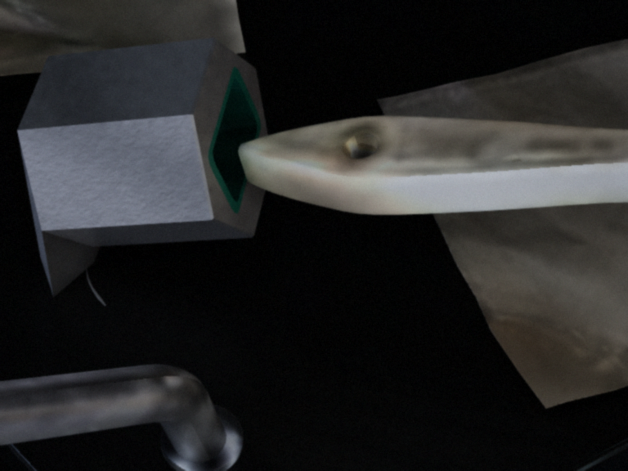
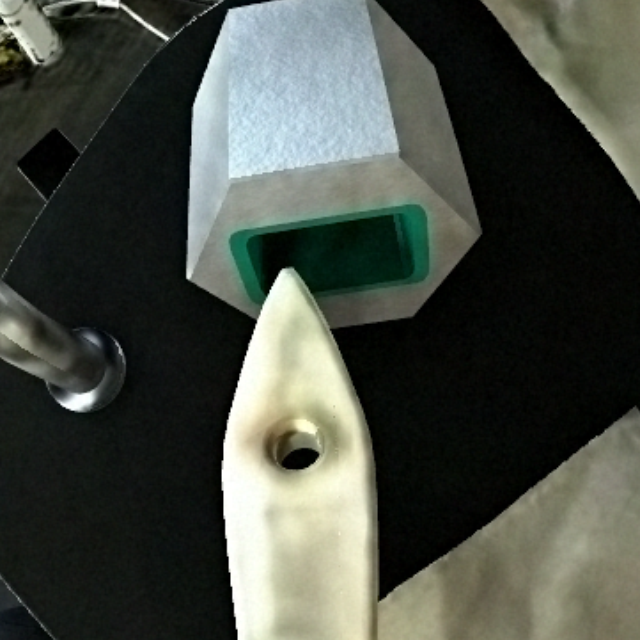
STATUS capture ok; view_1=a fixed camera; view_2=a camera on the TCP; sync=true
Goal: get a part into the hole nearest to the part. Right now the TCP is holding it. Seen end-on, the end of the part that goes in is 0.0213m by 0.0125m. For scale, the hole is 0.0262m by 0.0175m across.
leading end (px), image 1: [243, 164]
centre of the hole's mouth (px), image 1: [235, 139]
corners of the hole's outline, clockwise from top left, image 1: [235, 74], [258, 125], [236, 206], [211, 155]
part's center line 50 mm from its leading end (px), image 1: [456, 164]
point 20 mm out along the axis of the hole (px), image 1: [316, 133]
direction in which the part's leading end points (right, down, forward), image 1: [-0.96, -0.02, 0.28]
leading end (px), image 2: [291, 283]
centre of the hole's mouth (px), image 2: [333, 258]
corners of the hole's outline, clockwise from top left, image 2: [242, 237], [410, 211], [415, 277], [264, 300]
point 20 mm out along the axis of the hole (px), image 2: [345, 365]
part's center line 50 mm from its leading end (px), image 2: [310, 599]
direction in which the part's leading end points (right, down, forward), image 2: [-0.06, -0.85, 0.52]
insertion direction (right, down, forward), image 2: [-0.07, -0.80, 0.59]
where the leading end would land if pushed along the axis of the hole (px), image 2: [290, 267]
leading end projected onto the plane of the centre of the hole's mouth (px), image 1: [230, 165]
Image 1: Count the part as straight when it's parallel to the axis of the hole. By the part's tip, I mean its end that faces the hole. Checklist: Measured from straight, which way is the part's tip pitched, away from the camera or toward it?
The tip is pitched 2° toward the camera.
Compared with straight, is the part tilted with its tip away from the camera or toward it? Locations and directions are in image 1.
It's tilted with its tip toward the camera.
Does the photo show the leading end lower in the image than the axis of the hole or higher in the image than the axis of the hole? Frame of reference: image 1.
lower
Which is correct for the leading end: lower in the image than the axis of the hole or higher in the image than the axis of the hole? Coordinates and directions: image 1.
lower
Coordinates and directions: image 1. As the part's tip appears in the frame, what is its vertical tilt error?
Tip tilted up
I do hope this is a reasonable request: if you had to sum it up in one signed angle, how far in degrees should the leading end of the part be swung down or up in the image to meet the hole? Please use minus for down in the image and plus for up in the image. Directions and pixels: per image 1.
-4°
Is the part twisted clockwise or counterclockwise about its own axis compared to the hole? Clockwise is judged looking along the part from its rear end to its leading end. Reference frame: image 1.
clockwise
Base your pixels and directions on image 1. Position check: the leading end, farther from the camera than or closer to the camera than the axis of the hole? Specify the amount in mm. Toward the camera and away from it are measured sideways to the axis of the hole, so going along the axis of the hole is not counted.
closer, 4.5 mm
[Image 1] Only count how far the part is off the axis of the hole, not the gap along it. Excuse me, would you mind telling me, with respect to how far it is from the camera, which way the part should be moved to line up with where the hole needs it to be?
Farther from the camera
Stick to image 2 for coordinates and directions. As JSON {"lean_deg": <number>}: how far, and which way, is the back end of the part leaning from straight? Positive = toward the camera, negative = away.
{"lean_deg": -5}
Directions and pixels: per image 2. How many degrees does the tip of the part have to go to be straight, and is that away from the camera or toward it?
5°, away from the camera
